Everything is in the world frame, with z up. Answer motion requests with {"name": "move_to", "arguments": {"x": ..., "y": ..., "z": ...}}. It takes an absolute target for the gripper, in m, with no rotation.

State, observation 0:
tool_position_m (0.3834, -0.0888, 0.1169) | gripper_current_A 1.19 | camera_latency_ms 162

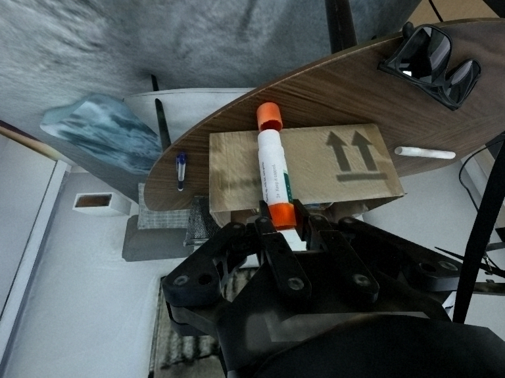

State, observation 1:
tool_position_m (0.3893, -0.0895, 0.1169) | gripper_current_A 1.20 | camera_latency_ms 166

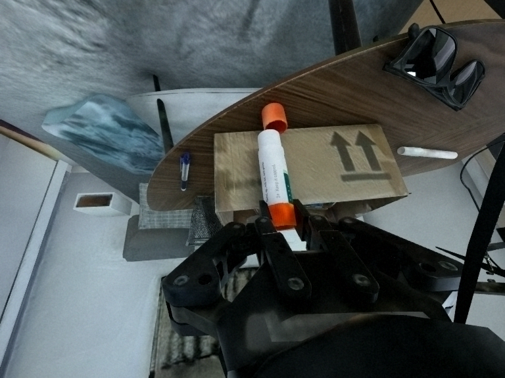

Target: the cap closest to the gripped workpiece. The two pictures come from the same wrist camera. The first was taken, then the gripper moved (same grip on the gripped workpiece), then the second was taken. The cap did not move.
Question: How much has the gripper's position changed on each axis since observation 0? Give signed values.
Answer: (0.0059, -0.0007, 0.0000)

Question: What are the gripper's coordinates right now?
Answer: (0.3893, -0.0895, 0.1169)

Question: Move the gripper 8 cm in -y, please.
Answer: {"name": "move_to", "arguments": {"x": 0.3893, "y": -0.1695, "z": 0.1169}}
